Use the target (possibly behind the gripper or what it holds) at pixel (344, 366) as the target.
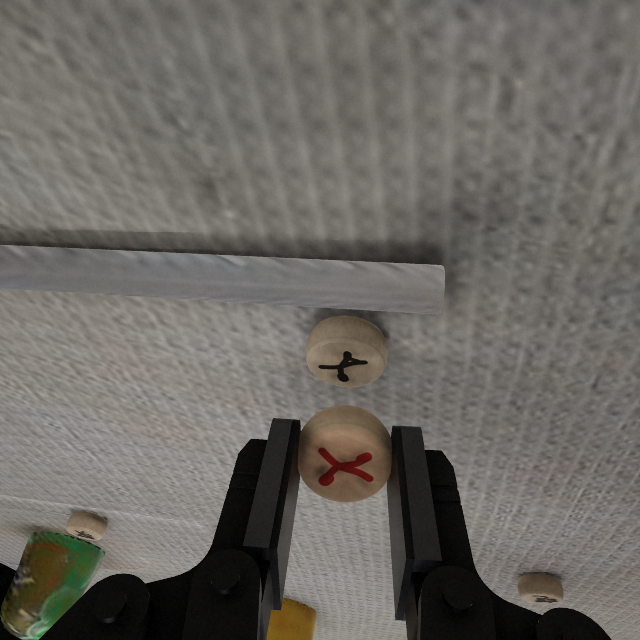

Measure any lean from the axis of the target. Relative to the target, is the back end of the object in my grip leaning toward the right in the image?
Yes
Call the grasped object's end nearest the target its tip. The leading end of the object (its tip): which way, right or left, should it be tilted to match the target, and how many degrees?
Right, 2°
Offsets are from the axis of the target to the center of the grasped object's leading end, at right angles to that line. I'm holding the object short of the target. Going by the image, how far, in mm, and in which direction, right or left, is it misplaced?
2.8 mm, right
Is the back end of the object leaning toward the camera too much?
Yes
